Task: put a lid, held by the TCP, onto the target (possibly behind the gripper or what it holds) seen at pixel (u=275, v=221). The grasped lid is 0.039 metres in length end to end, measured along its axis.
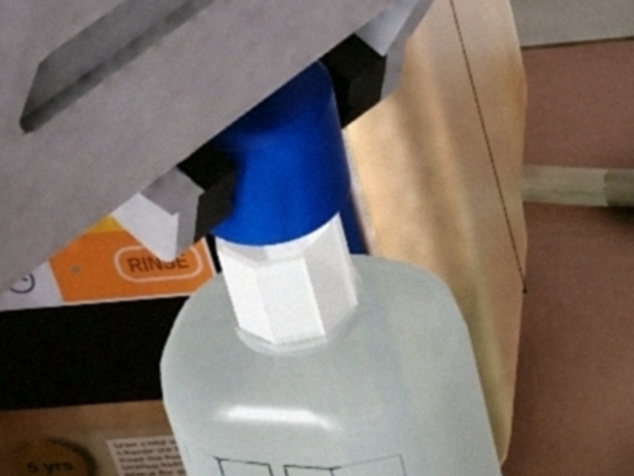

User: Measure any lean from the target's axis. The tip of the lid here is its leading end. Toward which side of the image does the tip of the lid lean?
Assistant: Left
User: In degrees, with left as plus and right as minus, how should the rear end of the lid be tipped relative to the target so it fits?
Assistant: +2°
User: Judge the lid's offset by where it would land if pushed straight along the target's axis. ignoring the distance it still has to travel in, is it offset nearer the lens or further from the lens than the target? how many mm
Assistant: further from the lens, 4 mm
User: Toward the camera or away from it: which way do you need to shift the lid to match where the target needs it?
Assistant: Toward
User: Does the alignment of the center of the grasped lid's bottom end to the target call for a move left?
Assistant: yes
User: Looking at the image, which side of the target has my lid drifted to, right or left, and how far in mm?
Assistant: Right, 1 mm
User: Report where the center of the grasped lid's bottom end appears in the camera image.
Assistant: (272, 193)
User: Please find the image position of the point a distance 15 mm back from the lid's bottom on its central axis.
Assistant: (258, 130)
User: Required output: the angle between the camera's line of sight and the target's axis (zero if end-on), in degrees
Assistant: 49°
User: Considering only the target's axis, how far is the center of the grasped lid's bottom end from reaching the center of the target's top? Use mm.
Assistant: 3 mm
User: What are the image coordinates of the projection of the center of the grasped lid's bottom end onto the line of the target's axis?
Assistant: (271, 208)
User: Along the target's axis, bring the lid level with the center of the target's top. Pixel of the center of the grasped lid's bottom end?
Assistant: (276, 206)
